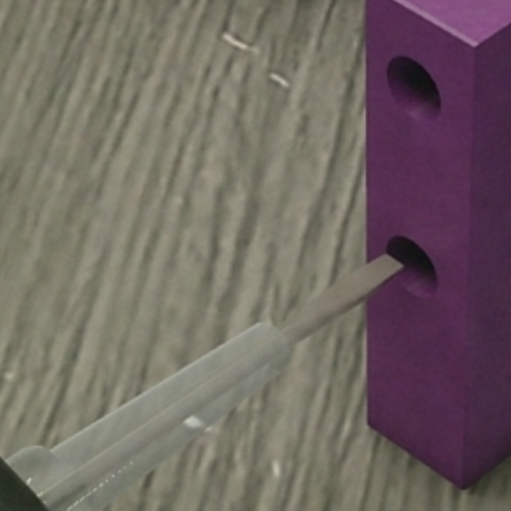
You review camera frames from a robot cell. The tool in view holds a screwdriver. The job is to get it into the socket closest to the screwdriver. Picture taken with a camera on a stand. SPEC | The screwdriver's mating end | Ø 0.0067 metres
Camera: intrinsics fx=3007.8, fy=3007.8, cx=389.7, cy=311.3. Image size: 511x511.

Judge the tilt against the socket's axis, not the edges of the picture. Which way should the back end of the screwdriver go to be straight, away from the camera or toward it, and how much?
Away from the camera, 10 degrees.
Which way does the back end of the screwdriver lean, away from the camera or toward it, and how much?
Toward the camera, 10 degrees.
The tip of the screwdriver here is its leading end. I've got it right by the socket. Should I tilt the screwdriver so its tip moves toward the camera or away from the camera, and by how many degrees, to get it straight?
Tip toward the camera, 10°
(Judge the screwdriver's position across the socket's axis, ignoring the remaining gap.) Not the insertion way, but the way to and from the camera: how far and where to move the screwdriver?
0.9 mm farther from the camera
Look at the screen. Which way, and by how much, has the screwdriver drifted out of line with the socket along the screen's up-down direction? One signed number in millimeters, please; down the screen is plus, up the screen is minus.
-1.7 mm
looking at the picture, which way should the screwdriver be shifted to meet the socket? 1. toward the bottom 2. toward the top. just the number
1
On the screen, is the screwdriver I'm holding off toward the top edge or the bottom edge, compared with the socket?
top
